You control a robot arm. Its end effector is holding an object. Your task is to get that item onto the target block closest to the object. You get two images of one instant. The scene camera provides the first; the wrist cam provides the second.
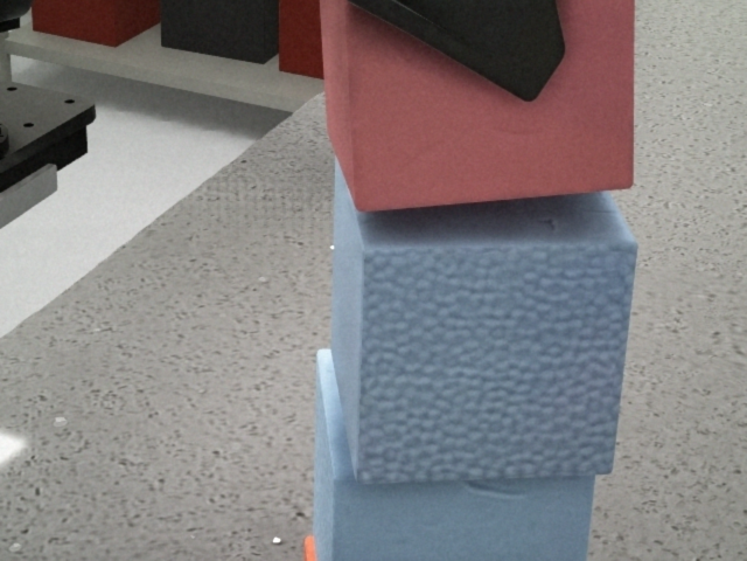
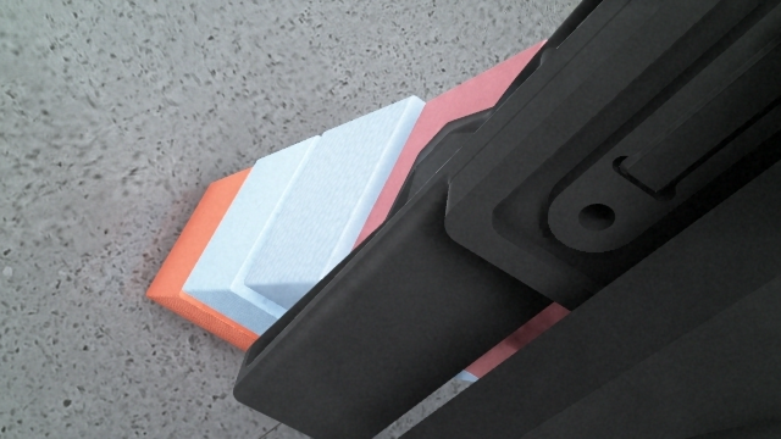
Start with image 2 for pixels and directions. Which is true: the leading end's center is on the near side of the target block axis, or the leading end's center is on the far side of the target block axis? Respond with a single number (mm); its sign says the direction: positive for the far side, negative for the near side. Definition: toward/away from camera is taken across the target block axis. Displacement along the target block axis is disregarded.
-0.3
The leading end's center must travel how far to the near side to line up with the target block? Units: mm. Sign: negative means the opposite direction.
-0.3
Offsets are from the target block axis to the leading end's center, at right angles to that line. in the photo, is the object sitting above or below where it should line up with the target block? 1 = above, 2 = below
2
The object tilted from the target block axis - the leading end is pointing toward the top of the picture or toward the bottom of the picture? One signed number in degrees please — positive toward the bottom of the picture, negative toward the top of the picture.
1
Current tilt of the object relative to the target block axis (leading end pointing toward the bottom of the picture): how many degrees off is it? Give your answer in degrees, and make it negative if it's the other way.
1
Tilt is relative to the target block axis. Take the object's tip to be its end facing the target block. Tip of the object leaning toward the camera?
No
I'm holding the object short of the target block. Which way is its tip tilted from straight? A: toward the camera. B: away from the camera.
B
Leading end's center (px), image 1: (471, 161)
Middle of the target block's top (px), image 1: (478, 185)
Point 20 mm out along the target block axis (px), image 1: (484, 96)
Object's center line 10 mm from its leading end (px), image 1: (470, 114)
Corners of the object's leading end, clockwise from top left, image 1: (326, 135), (570, 115), (635, 190), (356, 214)
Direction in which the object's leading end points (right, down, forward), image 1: [0.05, 0.93, 0.36]
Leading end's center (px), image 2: (467, 248)
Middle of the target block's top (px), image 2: (453, 240)
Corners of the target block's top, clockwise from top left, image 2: (414, 91), (565, 206), (491, 386), (318, 281)
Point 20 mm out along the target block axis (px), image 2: (500, 236)
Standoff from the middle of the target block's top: 6.1 mm
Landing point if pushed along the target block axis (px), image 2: (453, 249)
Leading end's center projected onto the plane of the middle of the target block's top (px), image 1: (470, 187)
